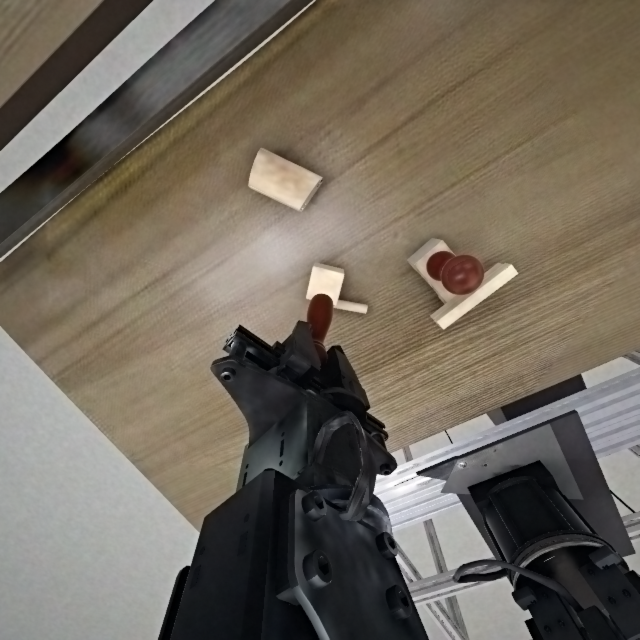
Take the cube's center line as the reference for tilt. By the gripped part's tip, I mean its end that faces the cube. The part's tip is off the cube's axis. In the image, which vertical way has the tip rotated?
Up
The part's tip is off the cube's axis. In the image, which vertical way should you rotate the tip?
Down
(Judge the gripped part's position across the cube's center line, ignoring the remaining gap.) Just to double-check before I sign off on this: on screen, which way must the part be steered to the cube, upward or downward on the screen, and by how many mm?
Upward, 4.3 mm
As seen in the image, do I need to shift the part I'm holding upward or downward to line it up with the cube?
upward
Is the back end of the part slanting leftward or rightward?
It slants leftward.
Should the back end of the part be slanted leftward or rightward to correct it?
It should be slanted rightward.
